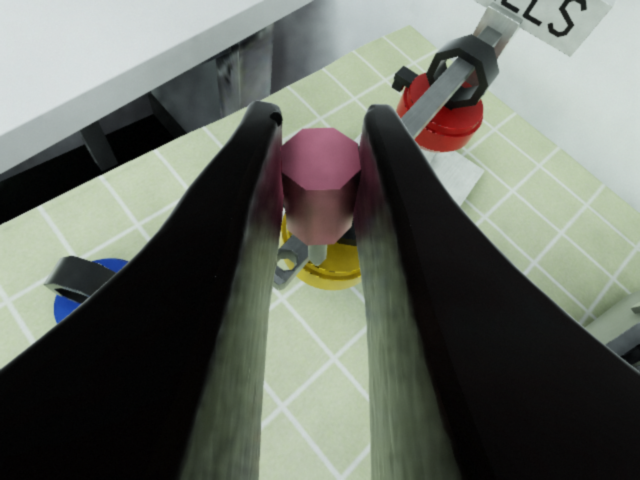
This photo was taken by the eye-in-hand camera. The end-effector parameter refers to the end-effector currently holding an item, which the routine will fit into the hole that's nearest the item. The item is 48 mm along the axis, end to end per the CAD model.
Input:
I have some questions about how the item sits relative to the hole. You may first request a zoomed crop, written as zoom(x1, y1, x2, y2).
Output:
zoom(250, 190, 370, 310)
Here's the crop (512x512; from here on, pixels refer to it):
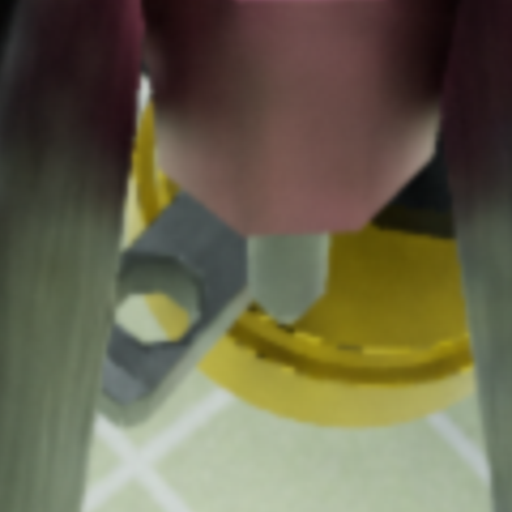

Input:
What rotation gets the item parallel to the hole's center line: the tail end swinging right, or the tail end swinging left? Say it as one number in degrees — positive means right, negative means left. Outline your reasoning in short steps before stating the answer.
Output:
Lower end at (285, 310)
30 mm back along its center line: (293, 77)
If it were straight, that would be at (369, 91)
The difference has a component of 76.3 px left
At about 18.69 px/mm, that's 76.3 / 18.69 = 4.1 mm
Its tail end leans asin(4.1 / 30) = 8° that way, so its lower end points right
Answer: 8

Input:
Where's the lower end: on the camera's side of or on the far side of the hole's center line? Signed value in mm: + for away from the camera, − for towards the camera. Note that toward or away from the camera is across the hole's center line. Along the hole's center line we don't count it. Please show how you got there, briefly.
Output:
Lower end at (285, 310), hole at (156, 299)
Gap along the axis ≈ 10.5 mm
Pushed straight in, it lands at (264, 365)
Its miss has a component of 33.9 px towards the camera
Scale that way ≈ 12.31 px/mm
Offset = 33.9 / 12.31 = 2.8 mm
Answer: -2.8

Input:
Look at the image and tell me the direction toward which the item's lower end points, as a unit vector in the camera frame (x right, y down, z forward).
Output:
[-0.02, 0.47, 0.88]

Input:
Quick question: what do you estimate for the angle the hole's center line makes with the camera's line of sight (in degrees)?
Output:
24°
